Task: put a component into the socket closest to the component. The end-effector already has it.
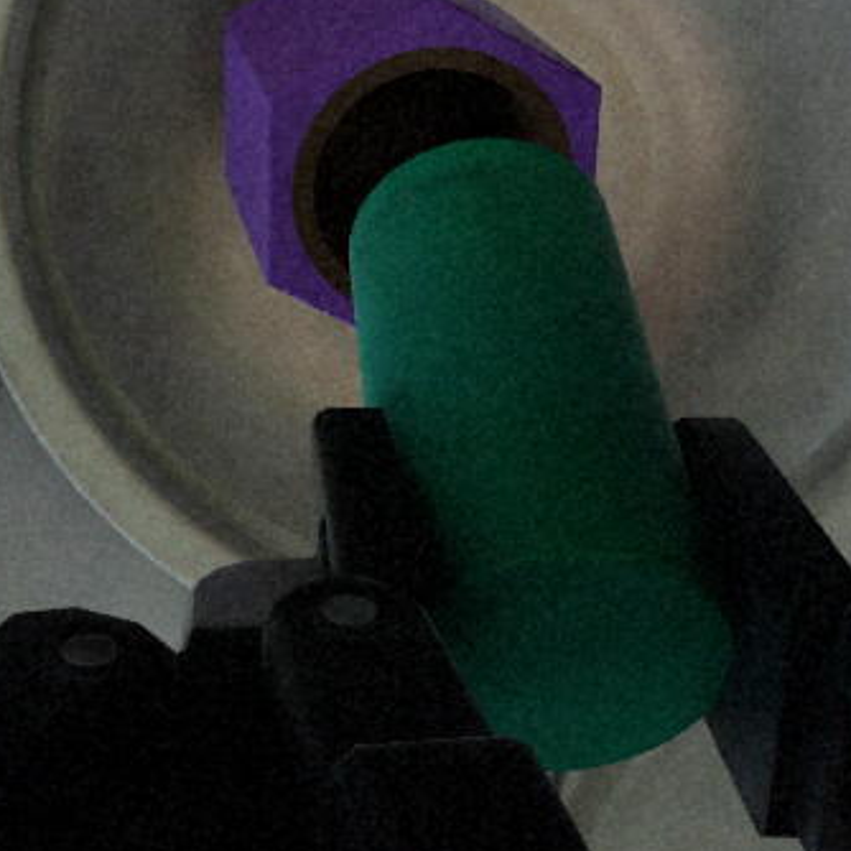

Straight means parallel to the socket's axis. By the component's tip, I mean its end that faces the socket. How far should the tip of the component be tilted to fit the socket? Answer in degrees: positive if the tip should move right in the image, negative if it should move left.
-6°
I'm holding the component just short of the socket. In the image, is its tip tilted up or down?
Up
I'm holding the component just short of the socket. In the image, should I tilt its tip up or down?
Down
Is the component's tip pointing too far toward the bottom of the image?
No
